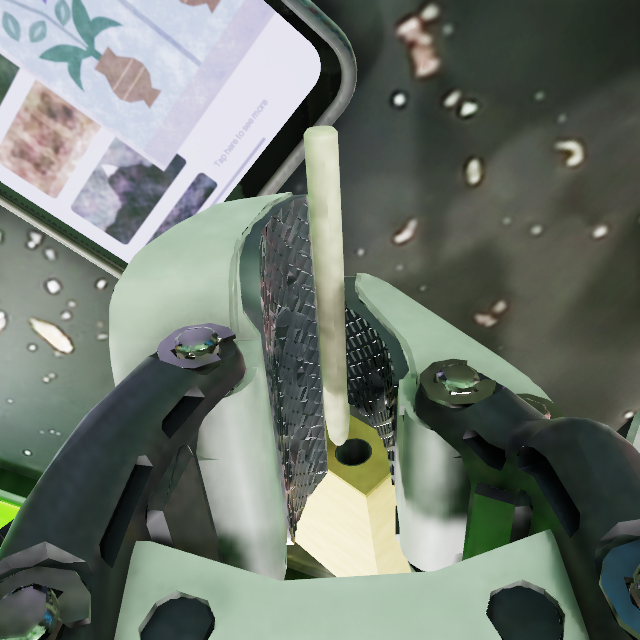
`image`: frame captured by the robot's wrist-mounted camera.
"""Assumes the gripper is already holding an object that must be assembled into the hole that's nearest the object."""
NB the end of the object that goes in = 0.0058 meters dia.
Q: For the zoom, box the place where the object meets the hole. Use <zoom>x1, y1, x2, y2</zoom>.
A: <zoom>240, 330, 410, 500</zoom>
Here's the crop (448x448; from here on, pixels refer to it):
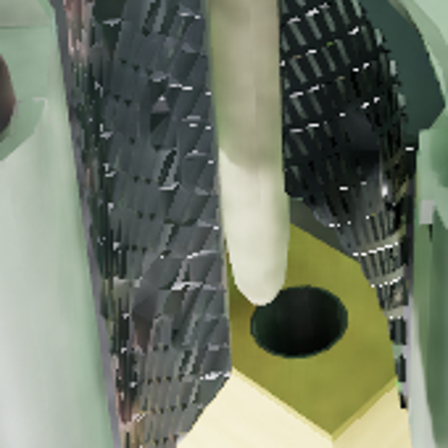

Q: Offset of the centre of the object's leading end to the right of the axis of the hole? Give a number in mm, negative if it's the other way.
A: -2.9

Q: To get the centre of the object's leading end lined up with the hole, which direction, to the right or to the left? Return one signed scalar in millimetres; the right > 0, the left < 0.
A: 2.9

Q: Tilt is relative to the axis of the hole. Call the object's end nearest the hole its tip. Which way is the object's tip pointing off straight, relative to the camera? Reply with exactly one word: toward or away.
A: toward

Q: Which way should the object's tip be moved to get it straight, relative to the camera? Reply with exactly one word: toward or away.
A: away

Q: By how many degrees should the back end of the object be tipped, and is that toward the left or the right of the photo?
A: 5°, toward the left.

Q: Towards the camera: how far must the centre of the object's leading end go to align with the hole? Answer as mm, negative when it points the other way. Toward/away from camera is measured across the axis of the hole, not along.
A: 1.8

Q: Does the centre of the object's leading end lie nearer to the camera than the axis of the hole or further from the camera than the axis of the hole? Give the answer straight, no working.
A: further

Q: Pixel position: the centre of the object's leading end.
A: (261, 296)

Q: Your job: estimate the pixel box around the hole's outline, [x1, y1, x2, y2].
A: [254, 288, 344, 355]

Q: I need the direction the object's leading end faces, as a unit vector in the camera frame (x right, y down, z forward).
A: [0.06, 0.86, 0.51]

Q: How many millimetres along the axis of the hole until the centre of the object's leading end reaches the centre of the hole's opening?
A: 1.9 mm

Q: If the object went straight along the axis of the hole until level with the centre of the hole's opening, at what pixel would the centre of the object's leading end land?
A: (263, 312)
